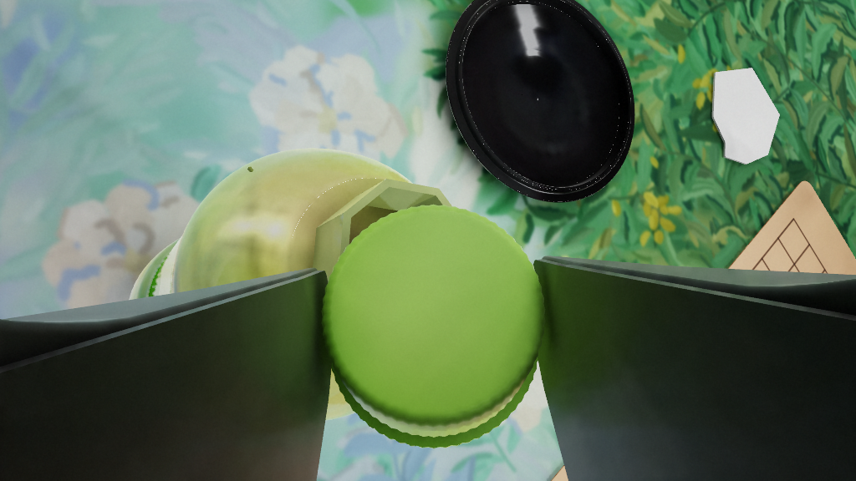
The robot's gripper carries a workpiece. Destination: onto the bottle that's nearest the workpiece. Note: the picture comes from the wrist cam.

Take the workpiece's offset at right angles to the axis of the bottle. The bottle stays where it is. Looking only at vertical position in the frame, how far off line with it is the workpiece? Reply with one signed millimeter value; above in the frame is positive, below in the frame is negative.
-15 mm
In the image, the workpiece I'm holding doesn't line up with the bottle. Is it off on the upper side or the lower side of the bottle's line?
lower
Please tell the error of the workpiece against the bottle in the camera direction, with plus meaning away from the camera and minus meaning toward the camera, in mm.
-4 mm
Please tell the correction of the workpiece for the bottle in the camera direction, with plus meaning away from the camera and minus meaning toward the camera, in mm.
+4 mm
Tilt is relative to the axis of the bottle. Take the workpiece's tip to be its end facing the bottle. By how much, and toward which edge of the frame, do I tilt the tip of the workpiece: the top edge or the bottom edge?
15° toward the top edge
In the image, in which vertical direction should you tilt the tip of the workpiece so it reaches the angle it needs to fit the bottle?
Up
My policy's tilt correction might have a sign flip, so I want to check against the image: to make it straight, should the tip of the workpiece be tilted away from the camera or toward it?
The tip should be tilted toward the camera.
